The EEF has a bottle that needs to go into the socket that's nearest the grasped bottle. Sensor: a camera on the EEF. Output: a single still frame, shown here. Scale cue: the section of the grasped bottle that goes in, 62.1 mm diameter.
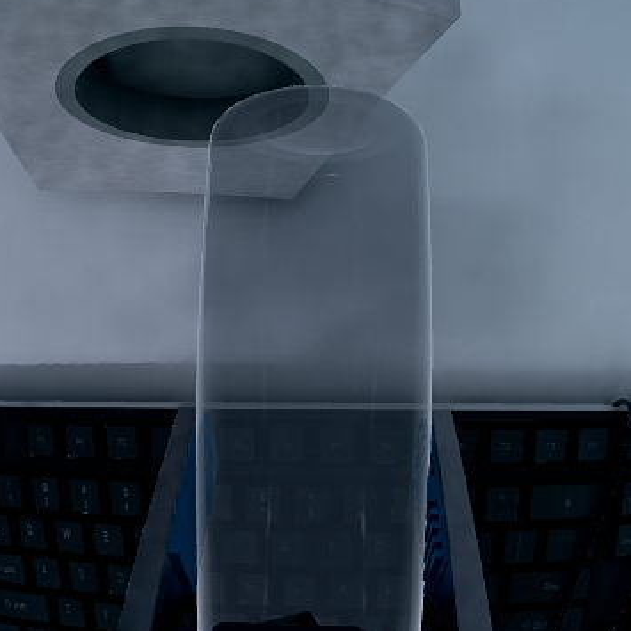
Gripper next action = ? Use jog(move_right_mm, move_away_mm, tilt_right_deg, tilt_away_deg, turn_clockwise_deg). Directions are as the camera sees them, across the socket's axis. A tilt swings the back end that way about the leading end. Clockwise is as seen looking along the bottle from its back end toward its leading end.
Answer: jog(-35.9, -12.1, 0, 3, 0)

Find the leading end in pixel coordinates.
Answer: (318, 130)

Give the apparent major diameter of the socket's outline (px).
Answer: 235 px

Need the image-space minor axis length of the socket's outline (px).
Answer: 102 px

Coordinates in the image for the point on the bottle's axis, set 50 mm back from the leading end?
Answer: (315, 296)

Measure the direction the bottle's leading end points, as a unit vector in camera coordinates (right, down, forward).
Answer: [0.02, -1.00, -0.01]

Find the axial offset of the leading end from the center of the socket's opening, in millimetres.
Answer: 3 mm

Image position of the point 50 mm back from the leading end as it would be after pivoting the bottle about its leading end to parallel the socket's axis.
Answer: (315, 297)

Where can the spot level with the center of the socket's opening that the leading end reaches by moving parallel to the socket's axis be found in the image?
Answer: (318, 120)

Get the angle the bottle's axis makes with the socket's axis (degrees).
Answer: 3°
